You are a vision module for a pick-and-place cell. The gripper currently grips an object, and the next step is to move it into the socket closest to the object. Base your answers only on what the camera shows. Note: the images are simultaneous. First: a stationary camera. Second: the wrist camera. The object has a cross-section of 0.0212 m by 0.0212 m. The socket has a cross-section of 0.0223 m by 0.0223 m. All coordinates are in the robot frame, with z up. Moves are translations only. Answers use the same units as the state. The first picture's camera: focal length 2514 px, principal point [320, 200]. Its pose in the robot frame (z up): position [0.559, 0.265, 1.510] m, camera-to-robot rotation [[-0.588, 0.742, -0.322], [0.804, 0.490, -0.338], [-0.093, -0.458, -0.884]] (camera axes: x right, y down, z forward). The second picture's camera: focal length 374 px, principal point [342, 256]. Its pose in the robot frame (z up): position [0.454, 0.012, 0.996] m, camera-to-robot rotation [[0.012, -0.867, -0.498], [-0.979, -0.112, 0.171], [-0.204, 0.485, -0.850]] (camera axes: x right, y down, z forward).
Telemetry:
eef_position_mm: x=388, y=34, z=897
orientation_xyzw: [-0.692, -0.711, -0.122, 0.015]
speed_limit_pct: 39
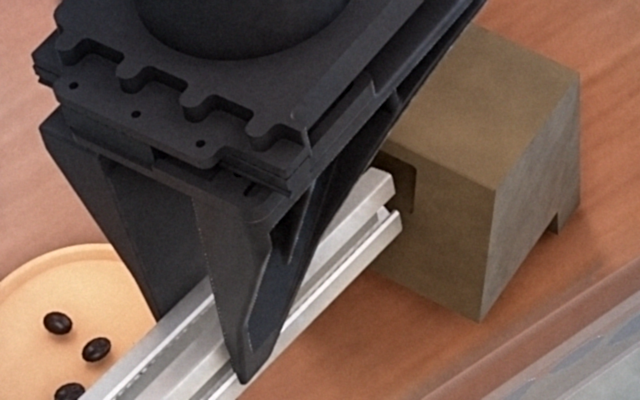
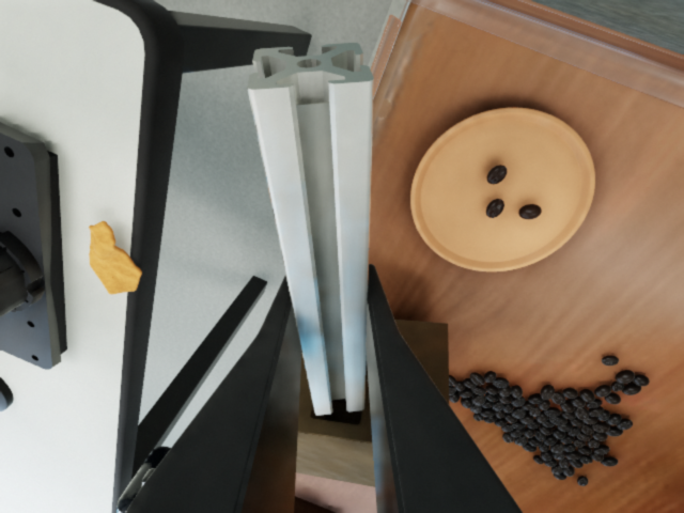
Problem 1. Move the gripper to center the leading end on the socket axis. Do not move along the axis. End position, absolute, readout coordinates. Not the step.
x=388, y=34, z=897
